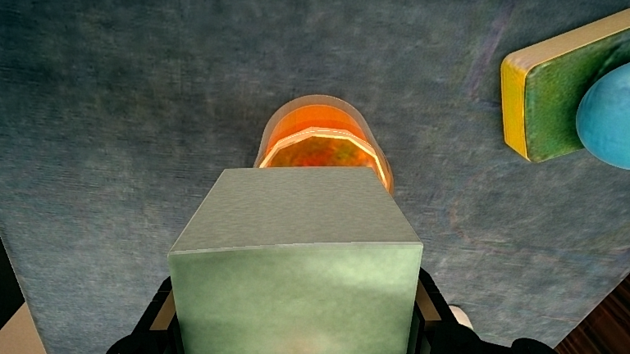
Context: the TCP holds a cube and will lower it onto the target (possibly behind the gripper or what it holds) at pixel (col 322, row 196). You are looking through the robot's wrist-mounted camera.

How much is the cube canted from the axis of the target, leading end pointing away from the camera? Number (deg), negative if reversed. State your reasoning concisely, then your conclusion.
If it were straight, the cube would be seen about 41° from end-on
It's seen about 31° from end-on
Its rear end leans 41 - 31 = 10° toward the camera, so its leading end points away from the camera
Answer: 10
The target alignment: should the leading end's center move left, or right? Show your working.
Leading end at (300, 230), target at (322, 196)
Gap along the axis ≈ 25.6 mm
Pushed straight on, it lands at (300, 202)
Its miss has a component of 22.1 px left
Scale that way ≈ 1.7 px/mm
Offset = 22.1 / 1.7 = 13.0 mm
Answer: right
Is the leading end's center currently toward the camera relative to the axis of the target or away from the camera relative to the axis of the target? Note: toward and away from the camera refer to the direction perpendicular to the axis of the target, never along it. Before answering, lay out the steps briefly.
Leading end at (300, 230), target at (322, 196)
Gap along the axis ≈ 25.6 mm
Pushed straight on, it lands at (300, 202)
Its miss has a component of 4.8 px away from the camera
Scale that way ≈ 1.4 px/mm
Offset = 4.8 / 1.4 = 3.4 mm
Answer: away
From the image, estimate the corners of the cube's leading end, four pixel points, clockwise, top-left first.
(224, 166), (372, 165), (363, 284), (237, 288)
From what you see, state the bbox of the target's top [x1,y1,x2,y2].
[248, 129, 394, 249]
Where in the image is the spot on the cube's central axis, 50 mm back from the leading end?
(300, 301)
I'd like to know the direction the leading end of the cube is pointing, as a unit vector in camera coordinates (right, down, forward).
[-0.04, -0.37, 0.93]
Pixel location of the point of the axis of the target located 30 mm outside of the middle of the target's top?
(325, 230)
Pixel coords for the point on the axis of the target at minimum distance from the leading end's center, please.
(325, 224)
